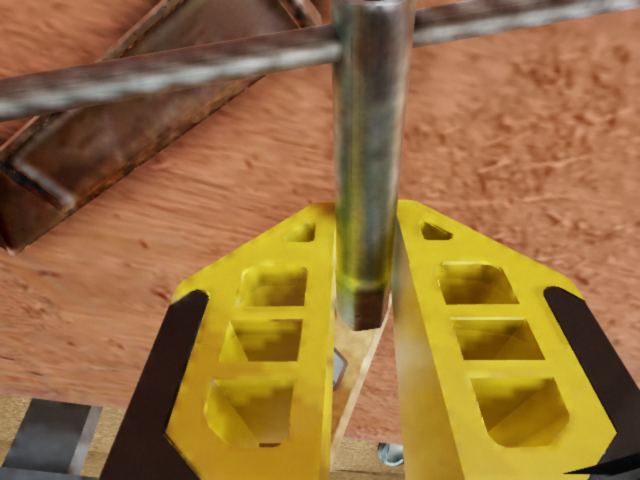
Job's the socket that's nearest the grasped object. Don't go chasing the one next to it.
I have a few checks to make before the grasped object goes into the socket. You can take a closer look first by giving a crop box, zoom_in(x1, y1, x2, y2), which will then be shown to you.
zoom_in(190, 140, 500, 450)
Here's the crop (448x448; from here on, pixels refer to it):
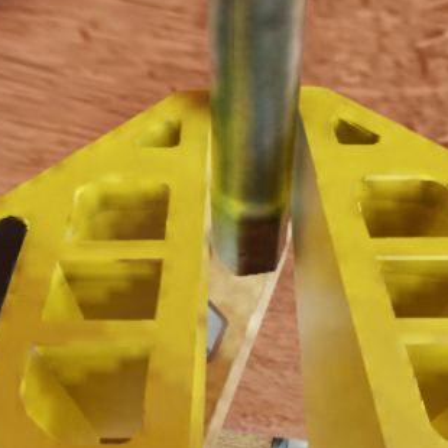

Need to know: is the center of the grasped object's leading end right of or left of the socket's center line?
right

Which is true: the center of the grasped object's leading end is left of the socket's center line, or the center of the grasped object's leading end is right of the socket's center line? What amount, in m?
right, 0.0106 m

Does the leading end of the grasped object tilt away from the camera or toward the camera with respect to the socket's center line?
away

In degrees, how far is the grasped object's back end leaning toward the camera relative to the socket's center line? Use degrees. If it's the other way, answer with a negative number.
2

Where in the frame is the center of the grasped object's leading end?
(249, 247)

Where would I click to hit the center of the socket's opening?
(178, 326)

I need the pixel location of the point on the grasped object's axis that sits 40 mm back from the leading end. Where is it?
(255, 55)

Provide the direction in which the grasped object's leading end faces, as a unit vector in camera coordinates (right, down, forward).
[0.04, 0.69, 0.72]

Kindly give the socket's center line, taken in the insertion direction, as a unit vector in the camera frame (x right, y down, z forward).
[-0.04, 0.71, 0.70]

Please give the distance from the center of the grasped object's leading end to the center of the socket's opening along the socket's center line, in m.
0.0260 m

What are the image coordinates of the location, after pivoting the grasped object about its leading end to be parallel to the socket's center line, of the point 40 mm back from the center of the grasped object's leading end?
(281, 51)

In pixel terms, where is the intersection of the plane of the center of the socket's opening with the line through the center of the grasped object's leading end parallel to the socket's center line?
(235, 333)
